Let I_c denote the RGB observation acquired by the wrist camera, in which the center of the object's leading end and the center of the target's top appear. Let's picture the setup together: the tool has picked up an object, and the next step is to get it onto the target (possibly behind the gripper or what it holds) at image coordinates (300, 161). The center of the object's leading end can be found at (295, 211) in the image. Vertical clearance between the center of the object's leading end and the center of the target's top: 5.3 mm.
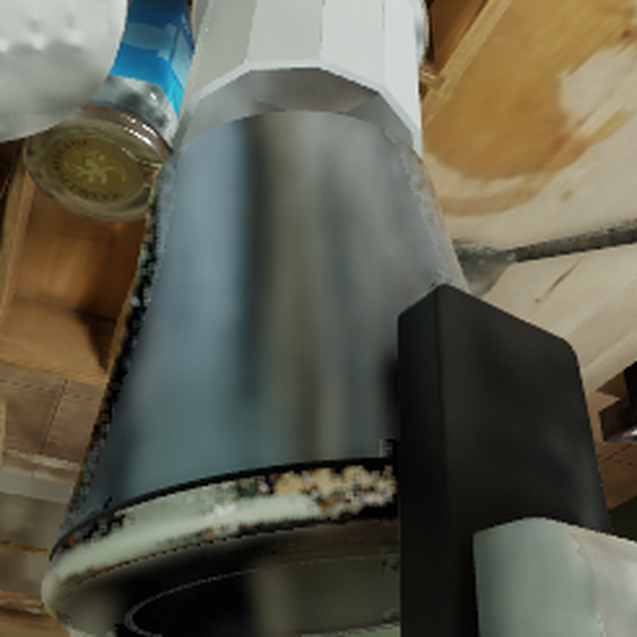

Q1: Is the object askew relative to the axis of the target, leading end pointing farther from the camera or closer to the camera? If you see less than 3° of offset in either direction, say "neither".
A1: closer
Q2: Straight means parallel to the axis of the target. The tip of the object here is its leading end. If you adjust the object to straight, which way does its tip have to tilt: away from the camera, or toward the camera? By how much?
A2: Away from the camera, 4 degrees
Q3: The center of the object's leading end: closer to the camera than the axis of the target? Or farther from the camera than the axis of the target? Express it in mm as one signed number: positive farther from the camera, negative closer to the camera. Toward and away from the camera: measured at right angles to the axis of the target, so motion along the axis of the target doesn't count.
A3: 6.5
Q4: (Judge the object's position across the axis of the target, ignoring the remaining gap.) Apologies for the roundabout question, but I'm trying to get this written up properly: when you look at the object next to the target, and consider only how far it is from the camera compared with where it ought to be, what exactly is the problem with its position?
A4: It's too far from the camera
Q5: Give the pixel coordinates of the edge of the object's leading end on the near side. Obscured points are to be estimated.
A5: (305, 108)
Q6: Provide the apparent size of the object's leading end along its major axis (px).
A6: 285 px
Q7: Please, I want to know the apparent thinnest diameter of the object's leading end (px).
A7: 177 px
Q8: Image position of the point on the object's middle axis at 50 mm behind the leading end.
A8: (315, 508)
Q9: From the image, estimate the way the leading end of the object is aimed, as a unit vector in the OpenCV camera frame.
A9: [-0.11, -0.82, 0.57]
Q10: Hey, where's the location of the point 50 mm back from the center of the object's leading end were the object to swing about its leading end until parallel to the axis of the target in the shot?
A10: (270, 498)
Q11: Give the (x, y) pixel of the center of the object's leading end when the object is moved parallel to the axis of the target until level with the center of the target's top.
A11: (296, 188)
